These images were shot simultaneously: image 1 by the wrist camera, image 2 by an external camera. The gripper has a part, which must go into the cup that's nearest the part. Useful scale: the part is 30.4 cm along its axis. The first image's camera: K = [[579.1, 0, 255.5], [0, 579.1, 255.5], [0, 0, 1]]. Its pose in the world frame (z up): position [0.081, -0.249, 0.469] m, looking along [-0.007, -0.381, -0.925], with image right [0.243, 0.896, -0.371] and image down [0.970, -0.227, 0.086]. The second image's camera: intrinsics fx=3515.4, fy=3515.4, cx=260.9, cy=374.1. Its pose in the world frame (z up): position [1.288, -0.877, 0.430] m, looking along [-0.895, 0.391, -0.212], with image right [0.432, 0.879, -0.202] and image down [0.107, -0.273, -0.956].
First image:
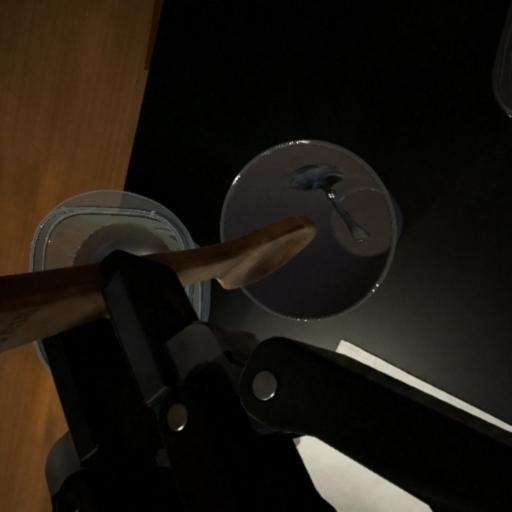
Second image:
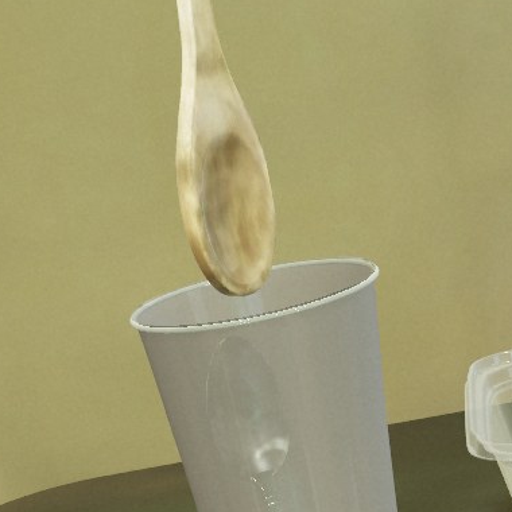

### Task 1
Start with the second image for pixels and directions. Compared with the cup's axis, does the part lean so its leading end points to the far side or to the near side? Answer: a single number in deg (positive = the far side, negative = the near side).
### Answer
-1.3
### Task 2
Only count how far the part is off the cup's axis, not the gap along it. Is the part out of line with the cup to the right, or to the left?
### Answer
left
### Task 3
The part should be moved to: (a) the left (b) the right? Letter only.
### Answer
b
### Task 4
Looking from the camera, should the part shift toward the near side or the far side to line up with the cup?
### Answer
Far side
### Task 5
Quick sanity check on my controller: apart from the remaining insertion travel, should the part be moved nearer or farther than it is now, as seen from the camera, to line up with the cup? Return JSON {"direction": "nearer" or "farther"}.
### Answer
{"direction": "farther"}
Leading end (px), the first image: [292, 249]
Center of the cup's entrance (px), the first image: [302, 231]
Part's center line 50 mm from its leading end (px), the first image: [264, 256]
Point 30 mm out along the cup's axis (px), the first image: [283, 234]
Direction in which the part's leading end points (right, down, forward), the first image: [0.31, -0.07, 0.95]
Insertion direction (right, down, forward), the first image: [0.37, -0.09, 0.92]
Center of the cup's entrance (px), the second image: [253, 291]
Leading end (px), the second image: [244, 295]
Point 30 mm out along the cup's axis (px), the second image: [237, 215]
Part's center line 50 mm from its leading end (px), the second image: [225, 166]
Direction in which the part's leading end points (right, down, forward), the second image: [0.14, 0.97, 0.19]
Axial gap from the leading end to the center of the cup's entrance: 1.1 mm
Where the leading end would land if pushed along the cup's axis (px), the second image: [244, 297]
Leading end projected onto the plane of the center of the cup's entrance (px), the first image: [293, 249]
